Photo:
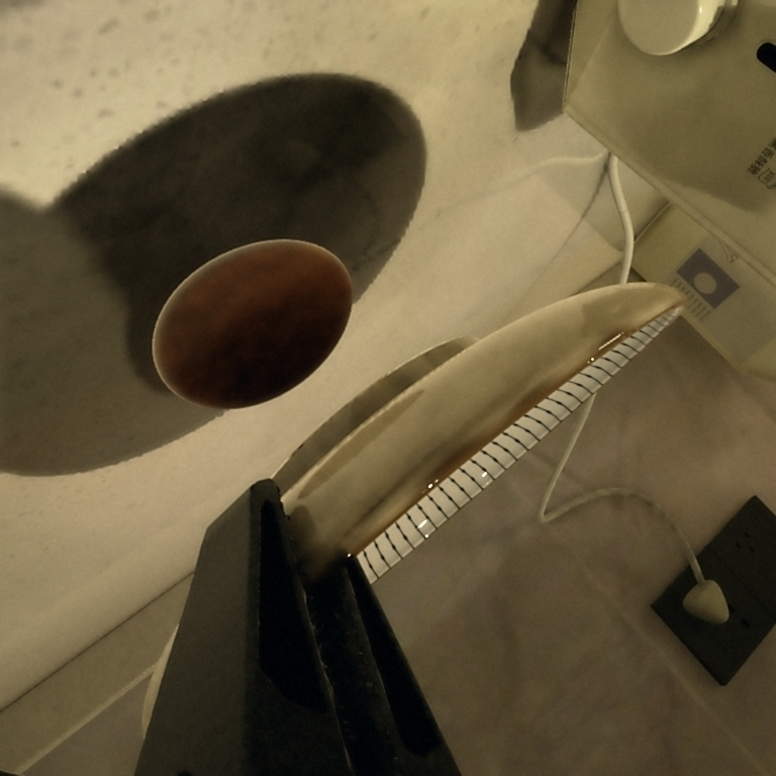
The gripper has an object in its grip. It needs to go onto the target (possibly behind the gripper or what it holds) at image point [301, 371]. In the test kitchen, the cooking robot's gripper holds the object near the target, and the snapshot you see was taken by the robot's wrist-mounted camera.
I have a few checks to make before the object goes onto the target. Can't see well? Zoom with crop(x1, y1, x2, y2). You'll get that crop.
crop(150, 230, 540, 620)
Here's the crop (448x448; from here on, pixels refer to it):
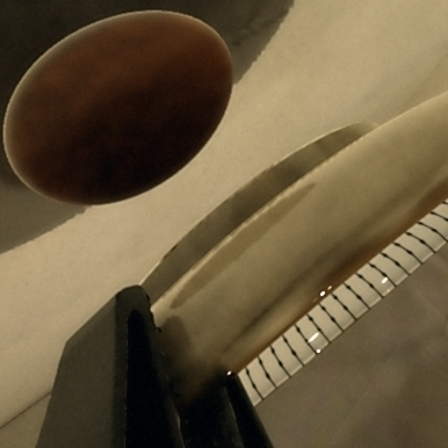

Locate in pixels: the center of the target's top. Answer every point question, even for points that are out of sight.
(174, 162)

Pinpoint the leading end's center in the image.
(248, 233)

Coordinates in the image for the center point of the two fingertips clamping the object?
(138, 340)

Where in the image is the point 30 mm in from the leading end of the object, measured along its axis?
(324, 325)

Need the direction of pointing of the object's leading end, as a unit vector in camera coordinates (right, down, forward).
[-0.63, -0.74, 0.22]

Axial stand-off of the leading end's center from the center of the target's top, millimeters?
22 mm

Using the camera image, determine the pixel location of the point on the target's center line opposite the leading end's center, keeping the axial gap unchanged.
(230, 230)

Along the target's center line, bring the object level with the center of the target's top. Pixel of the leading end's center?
(196, 171)

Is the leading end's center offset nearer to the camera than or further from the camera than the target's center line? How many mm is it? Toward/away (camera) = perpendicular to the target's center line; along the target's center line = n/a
further, 17 mm

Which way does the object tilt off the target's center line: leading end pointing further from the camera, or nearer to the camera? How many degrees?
nearer, 0.1°

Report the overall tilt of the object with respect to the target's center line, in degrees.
0.1°
